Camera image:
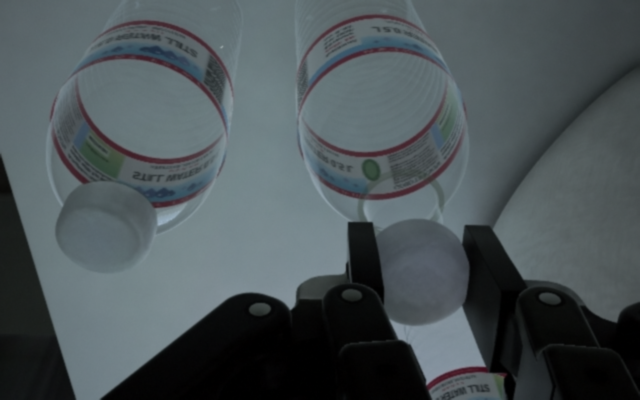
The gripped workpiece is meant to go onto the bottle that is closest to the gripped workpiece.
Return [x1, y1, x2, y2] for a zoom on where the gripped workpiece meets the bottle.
[320, 160, 500, 340]
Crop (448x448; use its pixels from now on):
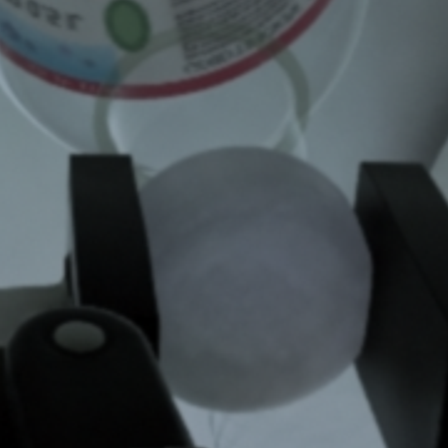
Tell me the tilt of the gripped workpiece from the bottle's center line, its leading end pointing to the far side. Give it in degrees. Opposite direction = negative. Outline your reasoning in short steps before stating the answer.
If it were straight, the gripped workpiece would be seen about 44° from end-on
It's seen about 30° from end-on
Its tail end leans 44 - 30 = 14° to the near side, so its leading end points to the far side
=> 14
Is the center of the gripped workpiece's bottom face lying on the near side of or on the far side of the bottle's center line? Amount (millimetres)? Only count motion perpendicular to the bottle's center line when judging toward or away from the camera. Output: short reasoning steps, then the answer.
Leading end at [234, 257], bottle at [215, 166]
Gap along the axis ≈ 16.6 mm
Pushed straight on, it lands at [211, 165]
Its miss has a component of 2.6 px to the near side
Scale that way ≈ 6.25 px/mm
Offset = 2.6 / 6.25 = 0.4 mm
=> Near side, 0.4 mm
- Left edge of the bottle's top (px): [124, 188]
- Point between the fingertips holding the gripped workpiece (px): [236, 236]
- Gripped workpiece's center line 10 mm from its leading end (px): [247, 303]
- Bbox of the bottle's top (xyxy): [122, 92, 306, 235]
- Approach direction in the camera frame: [-0.05, -0.60, 0.80]
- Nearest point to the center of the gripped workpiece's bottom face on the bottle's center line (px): [238, 259]
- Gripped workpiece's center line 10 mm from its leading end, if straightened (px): [250, 321]
